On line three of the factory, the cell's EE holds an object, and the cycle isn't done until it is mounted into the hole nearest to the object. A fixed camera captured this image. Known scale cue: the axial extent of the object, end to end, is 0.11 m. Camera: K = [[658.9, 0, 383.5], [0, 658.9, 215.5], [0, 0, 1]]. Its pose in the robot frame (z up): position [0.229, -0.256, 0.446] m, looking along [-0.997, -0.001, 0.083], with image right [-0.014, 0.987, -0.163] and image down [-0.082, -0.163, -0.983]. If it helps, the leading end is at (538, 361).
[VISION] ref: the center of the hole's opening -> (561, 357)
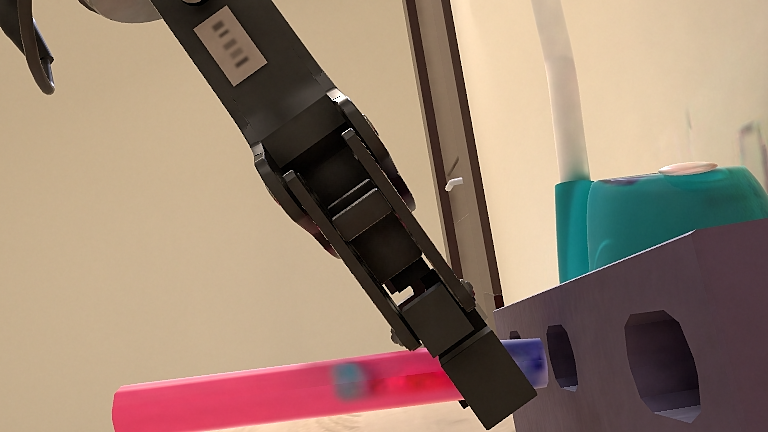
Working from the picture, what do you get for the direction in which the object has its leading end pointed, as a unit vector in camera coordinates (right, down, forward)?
[0.99, -0.10, -0.02]
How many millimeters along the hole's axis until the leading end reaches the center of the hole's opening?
6.7 mm
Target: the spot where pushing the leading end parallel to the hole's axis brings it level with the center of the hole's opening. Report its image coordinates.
(563, 357)
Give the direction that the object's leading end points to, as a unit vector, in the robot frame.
[0.02, 1.00, -0.07]
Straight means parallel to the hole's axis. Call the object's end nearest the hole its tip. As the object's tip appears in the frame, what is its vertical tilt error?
Tip tilted down
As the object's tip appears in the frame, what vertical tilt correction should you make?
Tip tilted up
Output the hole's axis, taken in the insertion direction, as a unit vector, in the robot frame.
[0.00, 1.00, 0.00]
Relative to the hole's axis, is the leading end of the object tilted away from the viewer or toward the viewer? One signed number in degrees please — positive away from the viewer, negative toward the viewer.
0
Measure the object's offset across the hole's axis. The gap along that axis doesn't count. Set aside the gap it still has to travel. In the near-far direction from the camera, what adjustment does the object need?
Move it farther from the camera.
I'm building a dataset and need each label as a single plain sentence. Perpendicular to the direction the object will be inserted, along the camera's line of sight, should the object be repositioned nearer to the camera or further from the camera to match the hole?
It should be repositioned further from the camera.
